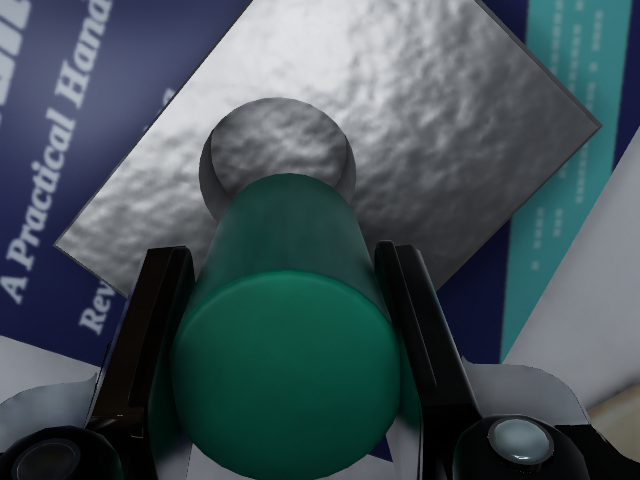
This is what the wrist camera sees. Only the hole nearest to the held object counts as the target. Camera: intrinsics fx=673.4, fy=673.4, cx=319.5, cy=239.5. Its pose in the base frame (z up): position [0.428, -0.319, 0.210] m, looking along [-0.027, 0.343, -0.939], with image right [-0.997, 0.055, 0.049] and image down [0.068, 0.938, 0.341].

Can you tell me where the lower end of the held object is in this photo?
(289, 242)

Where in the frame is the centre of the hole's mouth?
(277, 176)

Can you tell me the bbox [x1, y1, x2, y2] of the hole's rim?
[198, 97, 355, 249]

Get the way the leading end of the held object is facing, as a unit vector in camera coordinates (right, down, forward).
[-0.04, -0.29, 0.96]

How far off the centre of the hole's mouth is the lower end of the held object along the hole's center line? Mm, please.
Can't tell exactly when looking along the axis: probably 0 to 4 mm. A look from the side would settle it.

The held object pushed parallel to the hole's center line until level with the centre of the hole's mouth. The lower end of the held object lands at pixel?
(289, 240)

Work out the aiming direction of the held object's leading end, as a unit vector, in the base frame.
[-0.01, 0.05, -1.00]

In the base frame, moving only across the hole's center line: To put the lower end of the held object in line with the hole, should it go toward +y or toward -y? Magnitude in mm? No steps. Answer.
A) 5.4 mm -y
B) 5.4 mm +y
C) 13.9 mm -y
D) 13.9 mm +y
C

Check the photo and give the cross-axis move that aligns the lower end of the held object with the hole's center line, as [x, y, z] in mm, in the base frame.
[1.3, -13.9, 0.0]

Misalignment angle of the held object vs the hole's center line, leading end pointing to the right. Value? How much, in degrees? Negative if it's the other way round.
0.7

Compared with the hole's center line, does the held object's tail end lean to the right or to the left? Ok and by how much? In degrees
Left, 0.7 deg

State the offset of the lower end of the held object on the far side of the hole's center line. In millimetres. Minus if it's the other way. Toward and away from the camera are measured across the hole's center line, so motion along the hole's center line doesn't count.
13.7

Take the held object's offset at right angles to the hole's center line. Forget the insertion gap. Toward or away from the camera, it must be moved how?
Toward the camera

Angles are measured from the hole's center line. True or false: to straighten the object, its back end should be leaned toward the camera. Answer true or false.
false

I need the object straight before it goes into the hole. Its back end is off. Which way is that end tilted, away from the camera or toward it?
Toward the camera.
